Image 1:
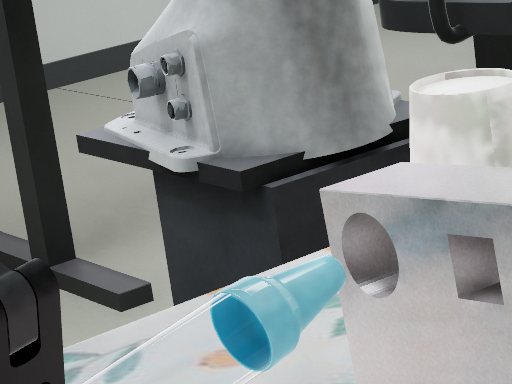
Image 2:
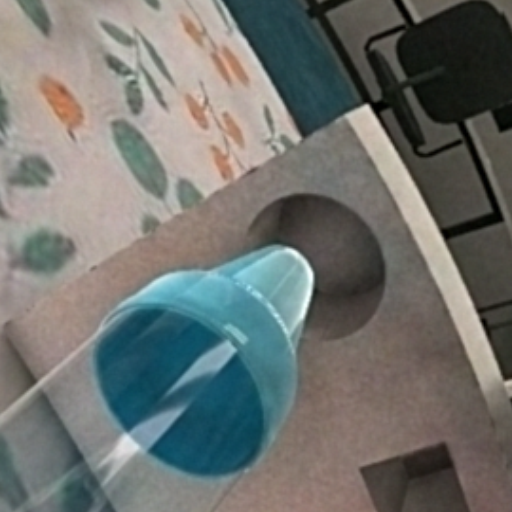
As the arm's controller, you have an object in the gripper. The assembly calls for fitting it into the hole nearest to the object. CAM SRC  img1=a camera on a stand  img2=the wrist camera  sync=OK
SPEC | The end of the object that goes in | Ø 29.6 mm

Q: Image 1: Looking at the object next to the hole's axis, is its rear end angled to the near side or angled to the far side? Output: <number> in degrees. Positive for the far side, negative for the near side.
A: -1
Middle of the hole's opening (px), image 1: (369, 255)
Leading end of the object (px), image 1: (334, 269)
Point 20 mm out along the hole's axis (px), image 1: (325, 271)
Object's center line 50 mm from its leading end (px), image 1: (231, 339)
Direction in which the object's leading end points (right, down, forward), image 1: [0.72, -0.44, 0.54]
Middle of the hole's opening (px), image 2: (312, 268)
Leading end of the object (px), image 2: (285, 274)
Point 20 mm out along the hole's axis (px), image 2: (291, 296)
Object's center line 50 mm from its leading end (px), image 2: (162, 411)
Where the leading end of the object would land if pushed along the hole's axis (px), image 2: (299, 257)
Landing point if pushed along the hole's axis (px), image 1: (364, 258)
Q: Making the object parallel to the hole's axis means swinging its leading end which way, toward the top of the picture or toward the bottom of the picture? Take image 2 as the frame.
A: Down
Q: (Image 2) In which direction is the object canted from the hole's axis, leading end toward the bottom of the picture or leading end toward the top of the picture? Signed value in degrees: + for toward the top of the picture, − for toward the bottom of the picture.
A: 11
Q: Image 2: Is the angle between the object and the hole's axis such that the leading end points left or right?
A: Right
